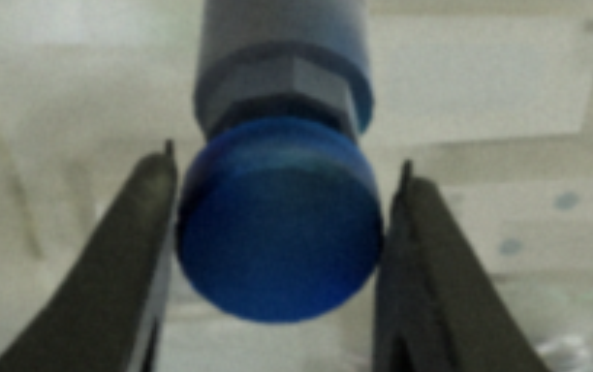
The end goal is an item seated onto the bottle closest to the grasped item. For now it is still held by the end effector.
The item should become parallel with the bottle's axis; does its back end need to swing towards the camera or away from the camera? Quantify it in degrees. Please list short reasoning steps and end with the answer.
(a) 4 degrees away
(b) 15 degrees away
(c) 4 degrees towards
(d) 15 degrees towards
If it were straight, the item would be seen about 50° from end-on
It's seen about 35° from end-on
Its back end leans 50 - 35 = 15° towards the camera, so its leading end points away from the camera
Answer: b

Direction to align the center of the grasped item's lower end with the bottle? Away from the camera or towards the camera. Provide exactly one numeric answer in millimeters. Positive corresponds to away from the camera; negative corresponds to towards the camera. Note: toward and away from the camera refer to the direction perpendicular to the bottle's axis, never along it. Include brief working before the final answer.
Leading end at x=280, y=202, bottle at x=283, y=145
Gap along the axis ≈ 7.0 mm
Pushed straight on, it lands at x=280, y=162
Its miss has a component of 16.1 px away from the camera
Scale that way ≈ 5.02 px/mm
Offset = 16.1 / 5.02 = 3.2 mm
Answer: -3.2
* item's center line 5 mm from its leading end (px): x=280, y=225
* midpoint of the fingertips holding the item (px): x=283, y=197
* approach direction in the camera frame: [-0.07, -0.67, 0.74]
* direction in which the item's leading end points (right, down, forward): [-0.11, -0.45, 0.88]
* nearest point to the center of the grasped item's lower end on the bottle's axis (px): x=282, y=186
